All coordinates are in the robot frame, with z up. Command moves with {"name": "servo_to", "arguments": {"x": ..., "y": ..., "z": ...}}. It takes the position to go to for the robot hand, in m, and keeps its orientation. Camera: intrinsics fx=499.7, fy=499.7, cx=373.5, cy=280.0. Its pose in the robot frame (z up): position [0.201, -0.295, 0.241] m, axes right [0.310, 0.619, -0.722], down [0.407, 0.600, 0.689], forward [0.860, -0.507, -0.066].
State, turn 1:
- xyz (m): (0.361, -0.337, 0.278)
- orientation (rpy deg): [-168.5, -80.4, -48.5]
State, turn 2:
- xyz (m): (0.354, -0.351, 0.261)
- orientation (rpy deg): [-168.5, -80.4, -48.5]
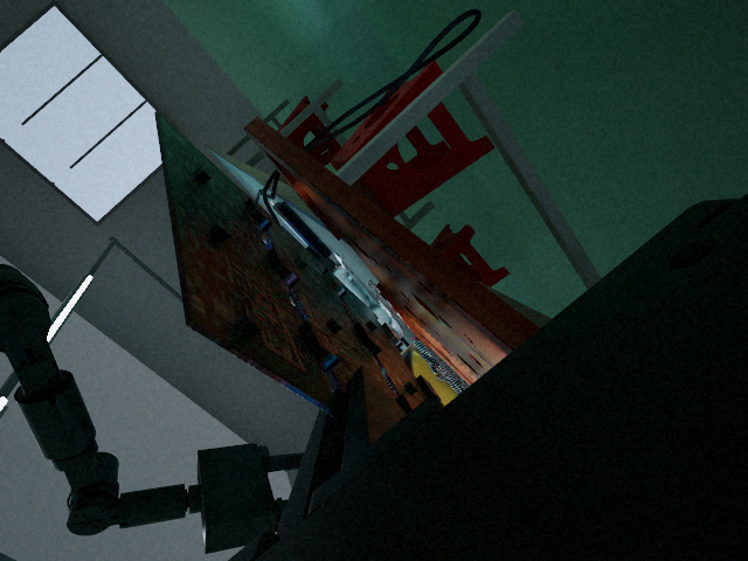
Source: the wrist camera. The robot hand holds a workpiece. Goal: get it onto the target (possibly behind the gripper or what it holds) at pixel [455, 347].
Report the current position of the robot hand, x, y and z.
(0.354, -0.351, 0.261)
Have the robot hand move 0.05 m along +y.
{"name": "servo_to", "arguments": {"x": 0.354, "y": -0.301, "z": 0.261}}
